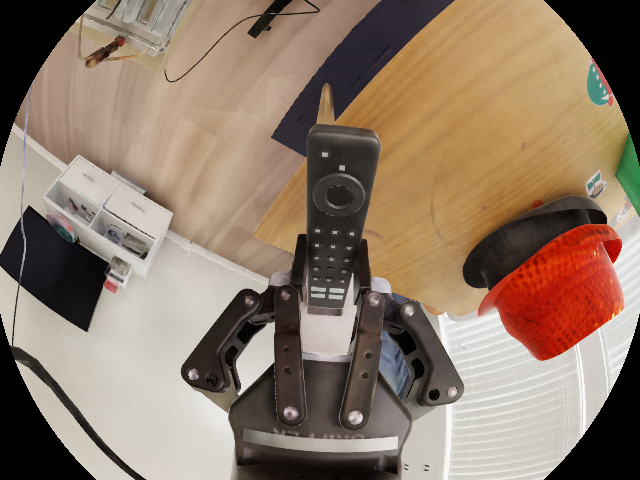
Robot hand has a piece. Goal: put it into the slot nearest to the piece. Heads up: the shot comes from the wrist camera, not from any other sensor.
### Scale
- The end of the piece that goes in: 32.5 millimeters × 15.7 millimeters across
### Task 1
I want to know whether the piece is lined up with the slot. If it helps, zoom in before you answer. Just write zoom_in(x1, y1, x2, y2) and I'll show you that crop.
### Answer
zoom_in(250, 190, 380, 320)
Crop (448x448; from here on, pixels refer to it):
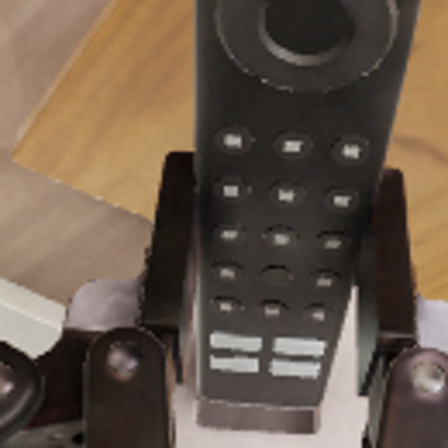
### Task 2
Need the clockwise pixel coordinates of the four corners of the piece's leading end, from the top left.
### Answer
(207, 355), (317, 364), (316, 413), (202, 404)
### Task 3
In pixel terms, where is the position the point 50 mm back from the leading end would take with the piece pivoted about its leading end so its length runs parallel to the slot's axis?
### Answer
(275, 297)
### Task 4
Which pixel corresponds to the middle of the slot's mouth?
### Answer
(258, 402)
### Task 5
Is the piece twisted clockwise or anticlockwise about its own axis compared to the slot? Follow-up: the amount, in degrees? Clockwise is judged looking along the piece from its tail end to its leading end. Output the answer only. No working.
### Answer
clockwise, 1°
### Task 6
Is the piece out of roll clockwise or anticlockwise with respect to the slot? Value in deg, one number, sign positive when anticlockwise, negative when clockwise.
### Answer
-1
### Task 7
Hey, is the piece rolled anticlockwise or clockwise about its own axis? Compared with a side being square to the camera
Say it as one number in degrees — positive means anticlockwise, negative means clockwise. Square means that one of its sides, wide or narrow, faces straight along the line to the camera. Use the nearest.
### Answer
3
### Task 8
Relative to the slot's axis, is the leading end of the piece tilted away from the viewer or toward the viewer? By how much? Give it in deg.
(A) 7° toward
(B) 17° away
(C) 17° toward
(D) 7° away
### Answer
A
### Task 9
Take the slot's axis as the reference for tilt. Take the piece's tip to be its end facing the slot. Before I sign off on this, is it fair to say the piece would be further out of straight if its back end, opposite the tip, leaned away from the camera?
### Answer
Yes
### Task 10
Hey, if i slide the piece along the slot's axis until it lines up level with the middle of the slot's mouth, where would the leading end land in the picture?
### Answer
(260, 386)
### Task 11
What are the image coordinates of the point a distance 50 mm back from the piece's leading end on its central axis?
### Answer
(276, 271)
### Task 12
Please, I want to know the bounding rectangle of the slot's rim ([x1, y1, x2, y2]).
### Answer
[192, 369, 322, 435]
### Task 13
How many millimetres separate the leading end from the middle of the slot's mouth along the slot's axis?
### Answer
Hard to tell from this far: about 0 to 10 mm. A closer look would help.
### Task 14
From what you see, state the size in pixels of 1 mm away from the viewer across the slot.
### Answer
3.6
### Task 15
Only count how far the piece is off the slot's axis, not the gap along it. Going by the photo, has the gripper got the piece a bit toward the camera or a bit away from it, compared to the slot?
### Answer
A bit away from the camera, 4.5 mm.
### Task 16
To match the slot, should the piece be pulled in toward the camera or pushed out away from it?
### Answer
Pulled in
